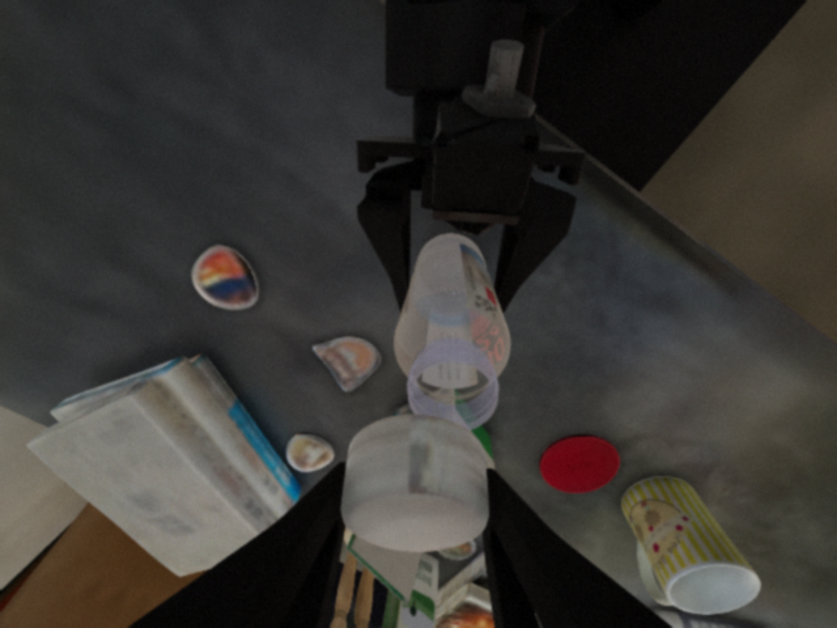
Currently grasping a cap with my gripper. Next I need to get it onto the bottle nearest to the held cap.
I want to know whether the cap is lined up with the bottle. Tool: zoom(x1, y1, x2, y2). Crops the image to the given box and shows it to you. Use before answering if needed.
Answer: zoom(310, 320, 560, 570)
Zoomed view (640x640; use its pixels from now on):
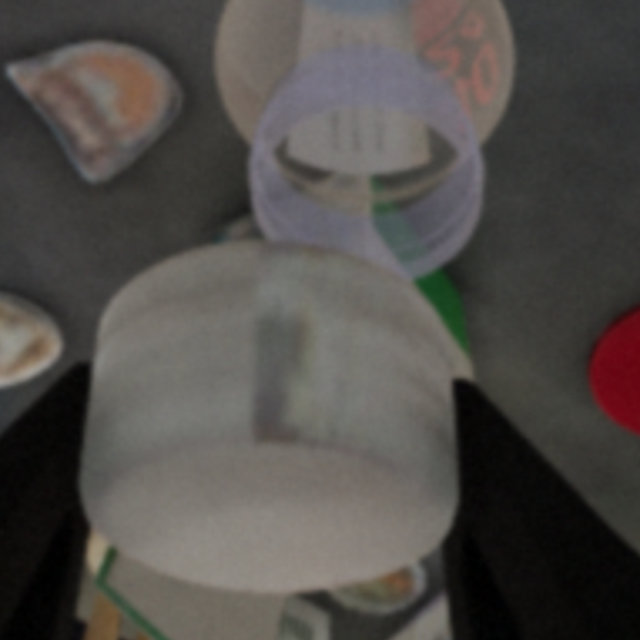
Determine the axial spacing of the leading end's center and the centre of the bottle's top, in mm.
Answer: 29 mm
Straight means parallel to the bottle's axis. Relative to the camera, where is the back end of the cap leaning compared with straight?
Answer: Away from the camera
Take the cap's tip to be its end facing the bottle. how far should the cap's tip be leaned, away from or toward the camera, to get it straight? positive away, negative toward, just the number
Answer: +12°
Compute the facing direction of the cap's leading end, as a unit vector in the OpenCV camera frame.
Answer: [0.02, -0.59, 0.81]
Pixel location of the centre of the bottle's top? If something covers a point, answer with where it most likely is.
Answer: (365, 200)
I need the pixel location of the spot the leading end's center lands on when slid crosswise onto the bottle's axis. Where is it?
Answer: (367, 348)
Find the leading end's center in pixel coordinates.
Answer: (273, 342)
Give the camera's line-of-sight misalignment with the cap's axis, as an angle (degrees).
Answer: 59°
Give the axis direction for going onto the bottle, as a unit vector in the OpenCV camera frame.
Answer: [0.08, -0.40, 0.91]
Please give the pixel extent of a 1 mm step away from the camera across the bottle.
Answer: 5.4
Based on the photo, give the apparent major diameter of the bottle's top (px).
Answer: 232 px
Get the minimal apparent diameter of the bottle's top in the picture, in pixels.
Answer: 187 px
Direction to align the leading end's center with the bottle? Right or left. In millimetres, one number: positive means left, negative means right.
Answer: -12
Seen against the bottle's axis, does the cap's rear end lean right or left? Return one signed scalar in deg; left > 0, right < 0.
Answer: -3
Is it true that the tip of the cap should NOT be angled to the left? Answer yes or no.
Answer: yes
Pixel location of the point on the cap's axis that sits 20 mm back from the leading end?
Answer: (267, 520)
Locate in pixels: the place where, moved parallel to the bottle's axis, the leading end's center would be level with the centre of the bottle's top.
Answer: (289, 196)
